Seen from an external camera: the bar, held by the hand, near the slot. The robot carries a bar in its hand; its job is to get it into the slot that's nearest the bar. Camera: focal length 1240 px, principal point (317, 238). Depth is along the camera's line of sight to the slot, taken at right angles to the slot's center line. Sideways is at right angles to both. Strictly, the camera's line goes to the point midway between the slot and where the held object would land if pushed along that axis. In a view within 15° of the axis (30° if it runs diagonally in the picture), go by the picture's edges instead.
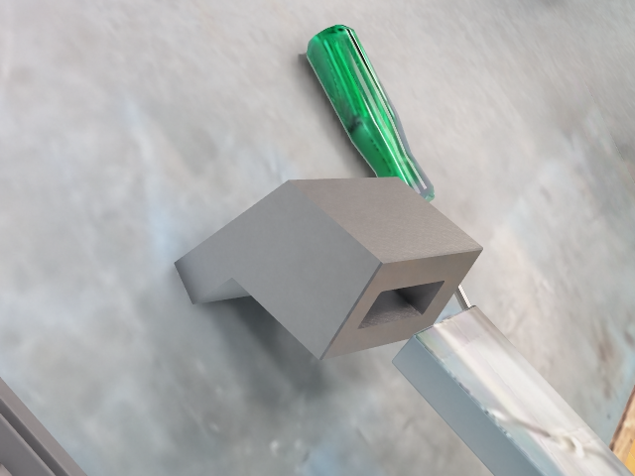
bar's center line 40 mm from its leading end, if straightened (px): (543, 428)
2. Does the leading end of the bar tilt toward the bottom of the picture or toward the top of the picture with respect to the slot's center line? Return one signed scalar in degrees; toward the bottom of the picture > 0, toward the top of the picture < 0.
-6
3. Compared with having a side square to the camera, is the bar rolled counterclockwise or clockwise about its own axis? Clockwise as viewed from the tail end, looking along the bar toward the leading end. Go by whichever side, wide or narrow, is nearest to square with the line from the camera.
counterclockwise
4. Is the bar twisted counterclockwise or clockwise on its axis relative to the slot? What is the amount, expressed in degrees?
counterclockwise, 6°
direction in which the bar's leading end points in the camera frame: [-0.63, -0.70, 0.32]
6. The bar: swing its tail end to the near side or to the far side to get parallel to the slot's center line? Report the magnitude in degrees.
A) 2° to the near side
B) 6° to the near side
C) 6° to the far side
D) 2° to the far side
B
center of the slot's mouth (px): (402, 304)
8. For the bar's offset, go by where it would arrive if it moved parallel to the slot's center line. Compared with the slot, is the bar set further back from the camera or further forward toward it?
Further forward
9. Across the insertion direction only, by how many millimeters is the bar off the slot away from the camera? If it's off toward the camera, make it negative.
-9.2 mm
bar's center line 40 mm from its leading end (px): (534, 441)
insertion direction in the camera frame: [-0.68, -0.61, 0.42]
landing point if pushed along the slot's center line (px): (394, 296)
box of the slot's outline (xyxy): [356, 280, 445, 329]
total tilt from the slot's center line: 8°
